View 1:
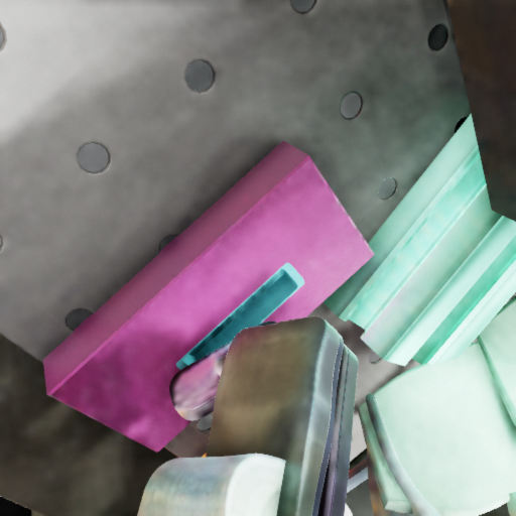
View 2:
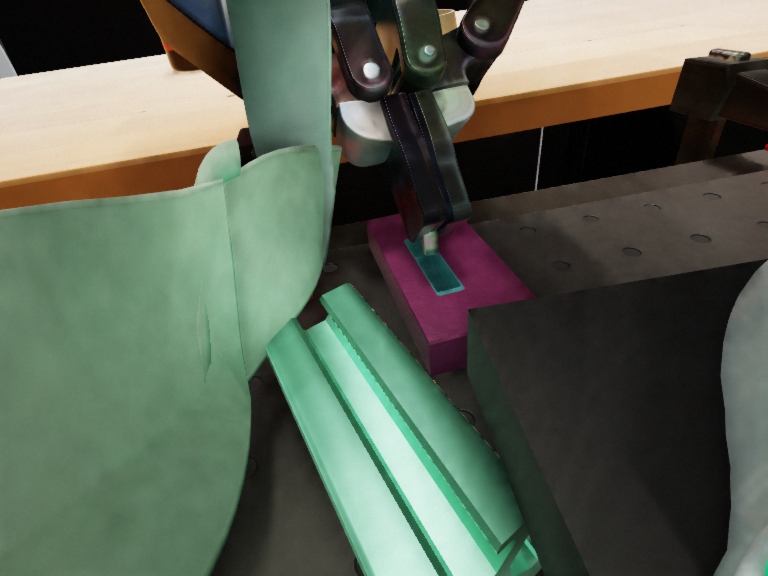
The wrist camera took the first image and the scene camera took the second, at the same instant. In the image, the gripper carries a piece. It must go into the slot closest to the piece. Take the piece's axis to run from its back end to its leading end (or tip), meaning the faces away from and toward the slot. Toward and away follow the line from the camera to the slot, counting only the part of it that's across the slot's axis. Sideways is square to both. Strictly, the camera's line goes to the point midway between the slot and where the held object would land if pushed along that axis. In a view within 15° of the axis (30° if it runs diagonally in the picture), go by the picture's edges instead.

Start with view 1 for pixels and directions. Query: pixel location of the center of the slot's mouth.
[241, 322]
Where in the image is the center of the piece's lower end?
[224, 351]
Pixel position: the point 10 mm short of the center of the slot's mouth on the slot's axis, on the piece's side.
[260, 349]
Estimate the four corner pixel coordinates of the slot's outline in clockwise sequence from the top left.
[181, 360], [283, 267], [299, 286], [201, 375]
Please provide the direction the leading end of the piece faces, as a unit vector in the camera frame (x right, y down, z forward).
[-0.34, -0.49, 0.80]
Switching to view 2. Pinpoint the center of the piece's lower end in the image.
[427, 240]
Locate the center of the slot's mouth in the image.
[431, 262]
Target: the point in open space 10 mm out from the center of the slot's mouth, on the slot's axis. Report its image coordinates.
[430, 234]
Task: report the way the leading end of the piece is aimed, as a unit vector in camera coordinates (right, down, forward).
[0.11, 0.85, 0.52]
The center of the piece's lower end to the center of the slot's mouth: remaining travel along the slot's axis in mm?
4.3 mm
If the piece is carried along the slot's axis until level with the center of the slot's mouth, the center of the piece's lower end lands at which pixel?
[427, 251]
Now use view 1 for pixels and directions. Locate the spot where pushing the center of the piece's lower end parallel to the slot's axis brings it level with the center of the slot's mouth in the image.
[217, 339]
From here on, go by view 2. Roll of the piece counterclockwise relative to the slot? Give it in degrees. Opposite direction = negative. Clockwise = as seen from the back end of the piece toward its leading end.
-12.3
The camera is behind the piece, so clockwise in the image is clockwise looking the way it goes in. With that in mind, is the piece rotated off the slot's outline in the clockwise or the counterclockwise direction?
It's rotated off in the clockwise direction.
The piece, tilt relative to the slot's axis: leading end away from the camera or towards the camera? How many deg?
4.7° towards
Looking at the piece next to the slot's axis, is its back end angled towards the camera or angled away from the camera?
Away
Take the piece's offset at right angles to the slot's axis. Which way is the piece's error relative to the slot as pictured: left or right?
Left
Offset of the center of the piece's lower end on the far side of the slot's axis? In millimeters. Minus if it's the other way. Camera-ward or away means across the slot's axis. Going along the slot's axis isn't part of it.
6.6
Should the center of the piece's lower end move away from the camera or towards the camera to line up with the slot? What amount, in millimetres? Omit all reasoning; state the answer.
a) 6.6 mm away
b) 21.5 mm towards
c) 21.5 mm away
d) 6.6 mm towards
d
